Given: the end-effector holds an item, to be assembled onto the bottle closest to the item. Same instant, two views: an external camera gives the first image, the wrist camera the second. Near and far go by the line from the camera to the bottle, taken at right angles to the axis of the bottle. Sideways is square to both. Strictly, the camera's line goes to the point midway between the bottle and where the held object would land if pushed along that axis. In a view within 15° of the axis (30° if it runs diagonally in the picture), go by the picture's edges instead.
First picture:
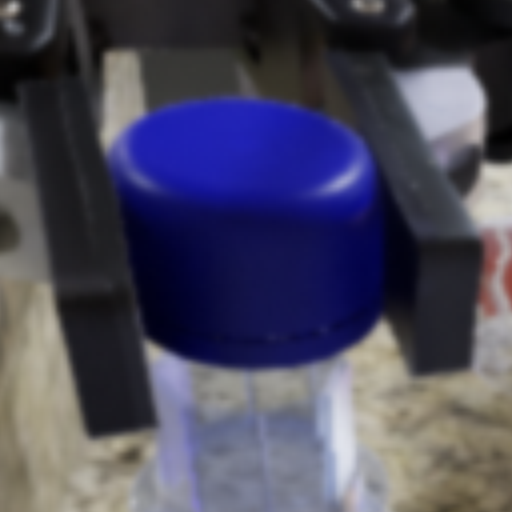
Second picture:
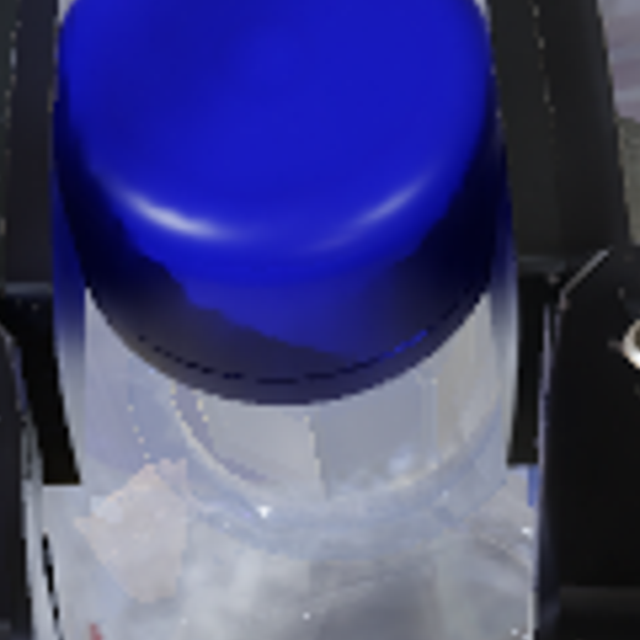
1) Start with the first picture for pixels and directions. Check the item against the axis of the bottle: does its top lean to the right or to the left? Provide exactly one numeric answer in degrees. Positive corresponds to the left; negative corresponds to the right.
-1
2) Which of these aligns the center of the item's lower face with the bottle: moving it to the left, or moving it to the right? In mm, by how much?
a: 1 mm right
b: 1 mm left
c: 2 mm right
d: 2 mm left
d
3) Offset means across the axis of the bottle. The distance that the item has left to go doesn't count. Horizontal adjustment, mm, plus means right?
-2 mm
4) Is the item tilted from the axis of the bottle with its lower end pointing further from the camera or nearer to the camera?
further
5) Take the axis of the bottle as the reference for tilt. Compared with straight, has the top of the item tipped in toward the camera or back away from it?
It has tipped 5 degrees in toward the camera.
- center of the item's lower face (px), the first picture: (258, 301)
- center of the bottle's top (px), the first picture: (250, 366)
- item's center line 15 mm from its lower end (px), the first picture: (249, 189)
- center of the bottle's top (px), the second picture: (321, 272)
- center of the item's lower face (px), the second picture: (289, 221)
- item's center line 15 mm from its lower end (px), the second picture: (272, 103)
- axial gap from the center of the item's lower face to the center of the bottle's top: 9 mm
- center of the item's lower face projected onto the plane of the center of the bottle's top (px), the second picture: (298, 273)
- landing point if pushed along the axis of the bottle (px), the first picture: (264, 365)
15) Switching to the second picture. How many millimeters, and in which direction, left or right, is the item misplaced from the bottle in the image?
2 mm, left
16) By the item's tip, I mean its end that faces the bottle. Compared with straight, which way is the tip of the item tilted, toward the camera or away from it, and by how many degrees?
Toward the camera, 5°
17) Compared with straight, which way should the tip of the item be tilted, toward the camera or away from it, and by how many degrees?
Away from the camera, 5°
